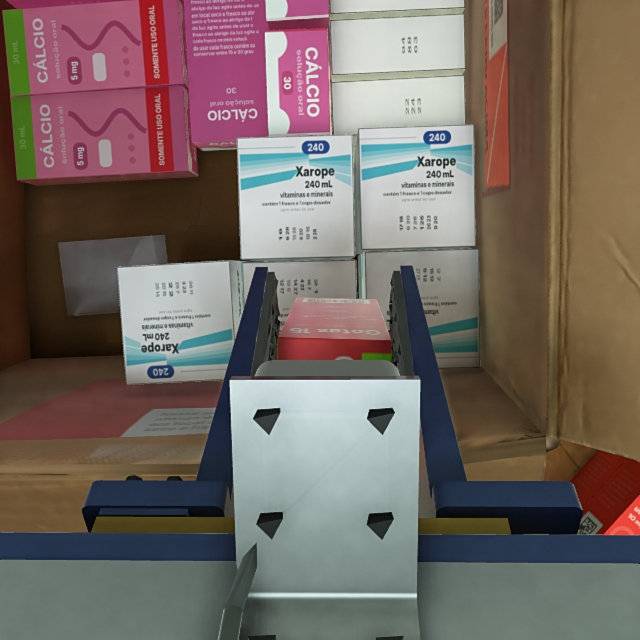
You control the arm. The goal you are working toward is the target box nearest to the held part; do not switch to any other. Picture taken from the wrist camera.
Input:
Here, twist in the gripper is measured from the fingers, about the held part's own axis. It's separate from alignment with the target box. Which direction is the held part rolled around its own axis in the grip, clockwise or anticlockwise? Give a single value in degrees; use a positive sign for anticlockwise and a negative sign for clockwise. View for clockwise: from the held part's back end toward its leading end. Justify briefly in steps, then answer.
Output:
Across its leading end, its midline runs from (295, 344) to (375, 346)
Square in the fingers, that would run from (295, 345) to (375, 344)
So it's rolled about 2° clockwise
Answer: -2
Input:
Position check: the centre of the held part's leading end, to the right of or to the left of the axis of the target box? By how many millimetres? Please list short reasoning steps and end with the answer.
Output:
Leading end at (335, 345), target box at (300, 320)
Gap along the axis ≈ 88.4 mm
Pushed straight on, it lands at (336, 327)
Its miss has a component of 35.9 px to the right
Scale that way ≈ 1.86 px/mm
Offset = 35.9 / 1.86 = 19.3 mm
Answer: Right, 19.3 mm
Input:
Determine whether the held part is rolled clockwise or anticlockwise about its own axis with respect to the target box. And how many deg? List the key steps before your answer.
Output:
Across its leading end, its midline runs from (295, 344) to (375, 346)
Matched to the target box, that would run from (295, 345) to (375, 344)
So it's rolled about 3° clockwise
Answer: Clockwise, 3 degrees
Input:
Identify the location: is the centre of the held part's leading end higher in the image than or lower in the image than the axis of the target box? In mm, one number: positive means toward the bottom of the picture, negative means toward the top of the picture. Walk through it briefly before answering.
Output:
Leading end at (335, 345), target box at (300, 320)
Gap along the axis ≈ 88.4 mm
Pushed straight on, it lands at (336, 327)
Its miss has a component of 6.2 px toward the bottom of the picture
Scale that way ≈ 1.85 px/mm
Offset = 6.2 / 1.85 = 3.4 mm
Answer: 3.4
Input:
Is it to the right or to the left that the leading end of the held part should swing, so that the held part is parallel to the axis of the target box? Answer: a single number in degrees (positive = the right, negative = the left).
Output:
0
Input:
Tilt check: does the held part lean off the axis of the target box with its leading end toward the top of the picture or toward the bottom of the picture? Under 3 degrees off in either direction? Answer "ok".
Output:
Up
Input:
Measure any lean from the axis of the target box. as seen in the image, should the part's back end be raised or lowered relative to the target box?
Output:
it should be raised.
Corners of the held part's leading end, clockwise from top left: (296, 296), (377, 298), (373, 392), (294, 390)
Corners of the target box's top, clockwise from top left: (241, 261), (356, 259), (359, 379), (245, 381)
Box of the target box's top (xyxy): [241, 259, 359, 381]
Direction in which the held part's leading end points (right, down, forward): [0.03, -0.17, 0.99]
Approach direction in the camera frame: [0.03, -0.07, 1.00]
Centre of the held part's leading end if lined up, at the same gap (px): (288, 336)
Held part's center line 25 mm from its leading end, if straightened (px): (335, 352)
